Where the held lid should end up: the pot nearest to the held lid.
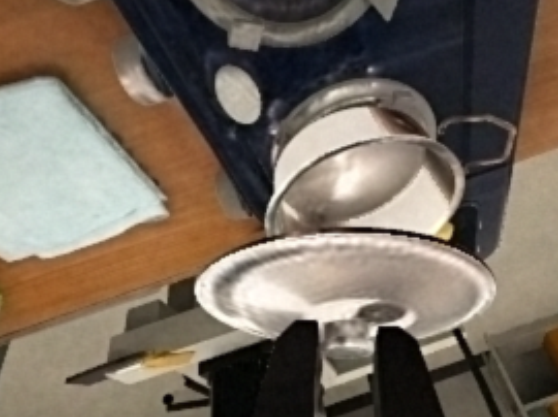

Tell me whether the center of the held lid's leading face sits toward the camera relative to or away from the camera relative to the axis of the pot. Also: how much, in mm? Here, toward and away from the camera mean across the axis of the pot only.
toward, 22.2 mm
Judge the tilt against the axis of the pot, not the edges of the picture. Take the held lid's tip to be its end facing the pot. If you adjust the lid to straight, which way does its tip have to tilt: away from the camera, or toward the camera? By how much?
Away from the camera, 3 degrees
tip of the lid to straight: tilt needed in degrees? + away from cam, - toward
+3°
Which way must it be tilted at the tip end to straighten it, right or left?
left
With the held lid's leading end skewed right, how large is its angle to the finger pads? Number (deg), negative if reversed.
0
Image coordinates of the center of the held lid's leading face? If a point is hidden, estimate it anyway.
(347, 300)
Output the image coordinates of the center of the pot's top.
(368, 216)
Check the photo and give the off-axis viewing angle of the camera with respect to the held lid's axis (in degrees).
69°
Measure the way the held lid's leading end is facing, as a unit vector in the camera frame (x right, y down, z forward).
[-0.01, -0.79, 0.61]
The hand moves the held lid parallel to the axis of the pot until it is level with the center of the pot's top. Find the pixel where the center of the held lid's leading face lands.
(320, 198)
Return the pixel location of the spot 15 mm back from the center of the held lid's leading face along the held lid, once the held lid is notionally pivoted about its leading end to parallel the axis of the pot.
(359, 344)
